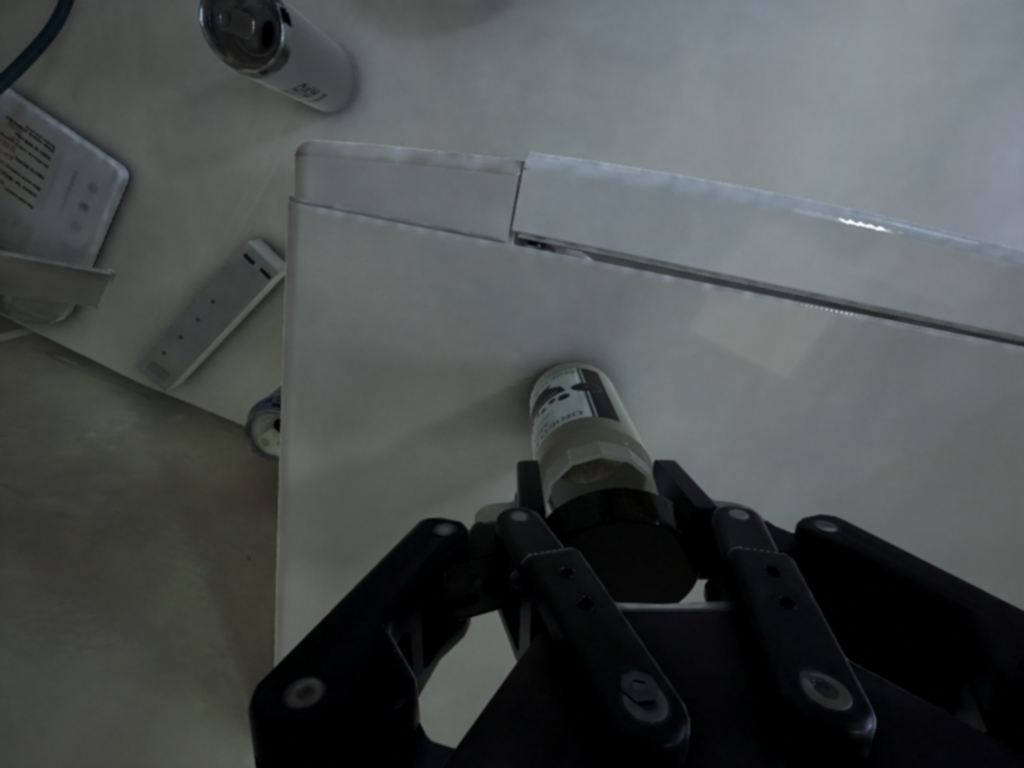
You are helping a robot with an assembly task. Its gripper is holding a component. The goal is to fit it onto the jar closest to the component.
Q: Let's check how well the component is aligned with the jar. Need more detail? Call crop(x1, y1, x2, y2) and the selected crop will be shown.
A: crop(500, 420, 780, 700)
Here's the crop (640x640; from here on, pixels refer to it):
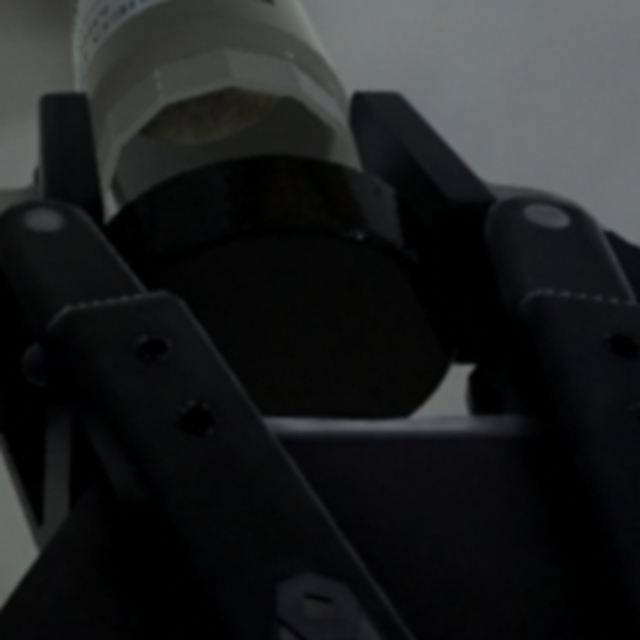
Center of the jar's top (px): (230, 196)
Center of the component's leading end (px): (253, 281)
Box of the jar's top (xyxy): [99, 79, 365, 302]
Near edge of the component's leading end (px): (219, 159)
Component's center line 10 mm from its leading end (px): (269, 348)
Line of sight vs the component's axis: 51°
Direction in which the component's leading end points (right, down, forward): [-0.01, -0.52, 0.85]
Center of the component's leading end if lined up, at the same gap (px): (255, 284)
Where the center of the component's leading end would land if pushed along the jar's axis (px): (229, 193)
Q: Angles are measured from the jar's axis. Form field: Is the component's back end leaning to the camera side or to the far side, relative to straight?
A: The back end leans 10° to the far side.
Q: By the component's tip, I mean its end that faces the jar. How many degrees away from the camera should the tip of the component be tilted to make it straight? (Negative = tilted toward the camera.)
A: 10°
